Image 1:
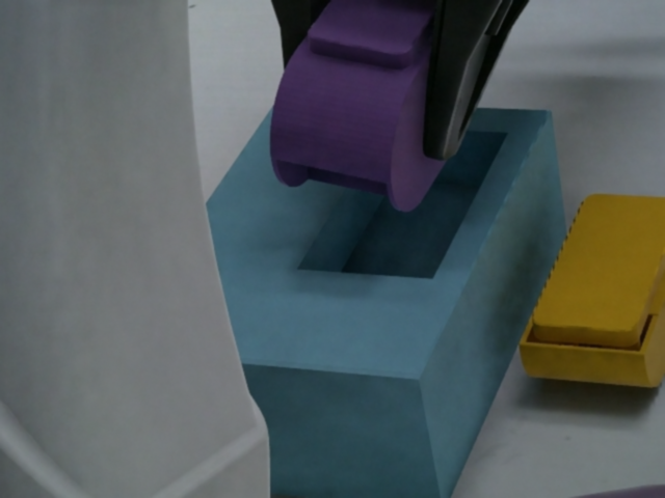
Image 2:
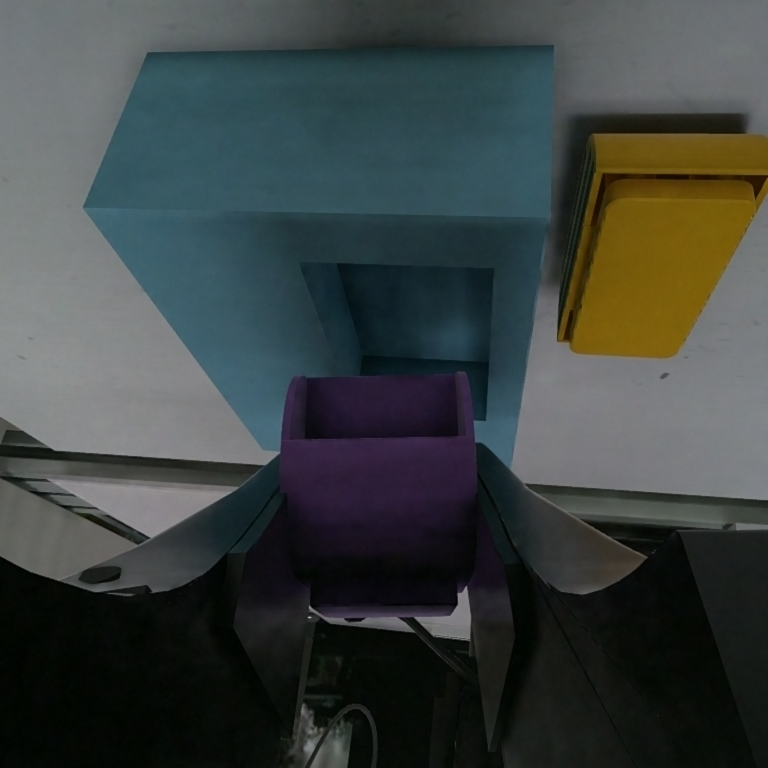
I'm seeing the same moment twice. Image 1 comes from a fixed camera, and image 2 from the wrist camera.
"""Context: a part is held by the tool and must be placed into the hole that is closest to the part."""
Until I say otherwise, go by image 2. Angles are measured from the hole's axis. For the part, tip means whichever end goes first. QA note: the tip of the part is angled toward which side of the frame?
Left
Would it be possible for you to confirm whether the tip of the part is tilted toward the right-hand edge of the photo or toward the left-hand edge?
It is tilted toward the left-hand edge.
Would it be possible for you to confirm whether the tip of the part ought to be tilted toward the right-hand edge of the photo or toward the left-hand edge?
It ought to be tilted toward the right-hand edge.
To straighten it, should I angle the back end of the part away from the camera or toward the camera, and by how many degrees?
Toward the camera, 3 degrees
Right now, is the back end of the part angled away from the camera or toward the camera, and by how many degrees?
Away from the camera, 3 degrees
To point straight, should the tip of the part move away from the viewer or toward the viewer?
away
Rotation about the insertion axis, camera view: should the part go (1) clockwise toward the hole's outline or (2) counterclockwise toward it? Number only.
2
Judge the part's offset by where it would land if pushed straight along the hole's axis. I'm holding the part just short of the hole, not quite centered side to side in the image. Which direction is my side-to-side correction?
Rightward.
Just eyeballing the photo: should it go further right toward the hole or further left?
It should go further right.
